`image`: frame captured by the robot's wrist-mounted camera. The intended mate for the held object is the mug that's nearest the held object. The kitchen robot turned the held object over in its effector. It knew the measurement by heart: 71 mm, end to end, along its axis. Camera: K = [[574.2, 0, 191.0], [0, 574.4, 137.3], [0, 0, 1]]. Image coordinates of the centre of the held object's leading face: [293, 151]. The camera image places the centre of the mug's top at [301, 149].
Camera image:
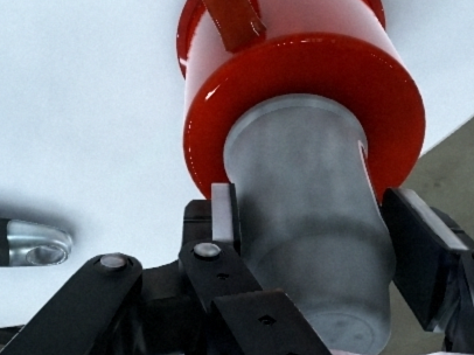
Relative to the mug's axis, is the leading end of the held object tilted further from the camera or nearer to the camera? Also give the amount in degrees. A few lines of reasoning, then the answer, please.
If it were straight, the held object would be seen about 37° from end-on
It's seen about 38° from end-on
Its rear end leans 38 - 37 = 1° further from the camera, so its leading end points nearer to the camera
Final answer: 1° nearer
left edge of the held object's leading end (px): [225, 164]
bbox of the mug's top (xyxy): [185, 41, 423, 234]
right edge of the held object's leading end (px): [365, 137]
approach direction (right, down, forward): [0.03, -0.57, 0.82]
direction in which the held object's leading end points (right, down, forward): [0.03, -0.58, 0.81]
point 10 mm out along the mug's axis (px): [305, 168]
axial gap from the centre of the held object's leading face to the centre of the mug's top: 1.4 mm
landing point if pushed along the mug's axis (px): [293, 148]
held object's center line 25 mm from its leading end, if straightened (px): [303, 202]
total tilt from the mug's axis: 1°
